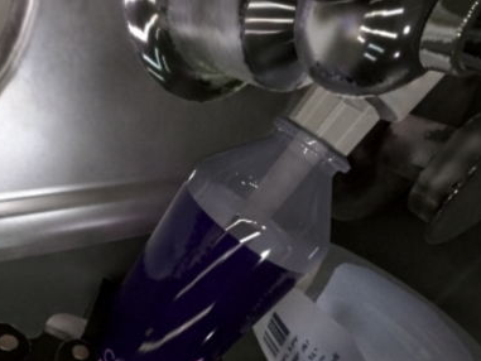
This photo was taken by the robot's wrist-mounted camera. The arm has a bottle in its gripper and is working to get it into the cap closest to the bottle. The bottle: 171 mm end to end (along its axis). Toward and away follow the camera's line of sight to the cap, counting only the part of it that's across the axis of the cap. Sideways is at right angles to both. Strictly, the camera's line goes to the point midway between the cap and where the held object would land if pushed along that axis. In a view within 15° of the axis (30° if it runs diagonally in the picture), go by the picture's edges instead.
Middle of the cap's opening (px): x=356, y=93
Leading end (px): x=347, y=97
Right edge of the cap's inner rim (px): x=391, y=118
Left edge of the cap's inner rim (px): x=322, y=70
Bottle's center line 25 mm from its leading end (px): x=278, y=183
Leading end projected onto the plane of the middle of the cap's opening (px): x=351, y=92

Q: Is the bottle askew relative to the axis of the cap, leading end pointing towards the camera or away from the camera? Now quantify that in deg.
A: 1 degree away

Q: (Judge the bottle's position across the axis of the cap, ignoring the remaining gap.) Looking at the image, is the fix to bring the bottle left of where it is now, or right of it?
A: The fix is to bring it right.

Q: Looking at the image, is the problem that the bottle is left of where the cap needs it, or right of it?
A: It's left of it.

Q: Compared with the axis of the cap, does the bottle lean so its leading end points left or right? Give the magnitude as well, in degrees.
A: 1 degree left

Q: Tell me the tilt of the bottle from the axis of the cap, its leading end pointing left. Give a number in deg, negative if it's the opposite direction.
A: 1

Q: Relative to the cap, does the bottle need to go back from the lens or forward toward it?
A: Forward toward the lens, 2.0 mm.

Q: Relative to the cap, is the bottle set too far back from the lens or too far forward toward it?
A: Too far back from the lens, 2.0 mm.
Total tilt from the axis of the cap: 1 degree
